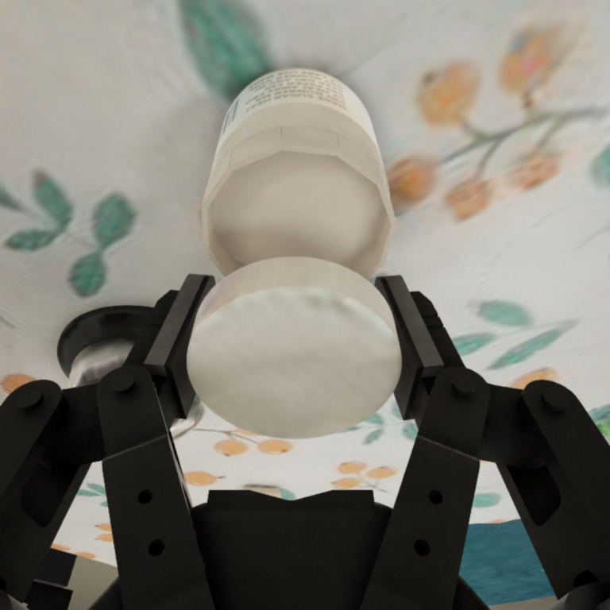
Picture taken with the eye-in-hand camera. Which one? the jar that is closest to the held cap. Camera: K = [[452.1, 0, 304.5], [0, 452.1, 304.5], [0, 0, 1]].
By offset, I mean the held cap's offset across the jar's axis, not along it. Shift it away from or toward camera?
Toward
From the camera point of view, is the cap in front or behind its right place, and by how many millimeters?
Behind, 27.4 mm
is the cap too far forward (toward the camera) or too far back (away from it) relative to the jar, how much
too far back, 27.4 mm
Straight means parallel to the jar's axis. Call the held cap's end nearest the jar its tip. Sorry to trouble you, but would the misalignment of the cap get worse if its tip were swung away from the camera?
Yes
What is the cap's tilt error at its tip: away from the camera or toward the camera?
The tip is off by 7° away from the camera.
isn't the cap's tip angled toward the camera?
no
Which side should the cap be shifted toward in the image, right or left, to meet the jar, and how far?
Right, 1.0 mm
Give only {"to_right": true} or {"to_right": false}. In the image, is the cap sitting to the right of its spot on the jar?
{"to_right": false}
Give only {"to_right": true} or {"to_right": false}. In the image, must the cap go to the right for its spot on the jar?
{"to_right": true}
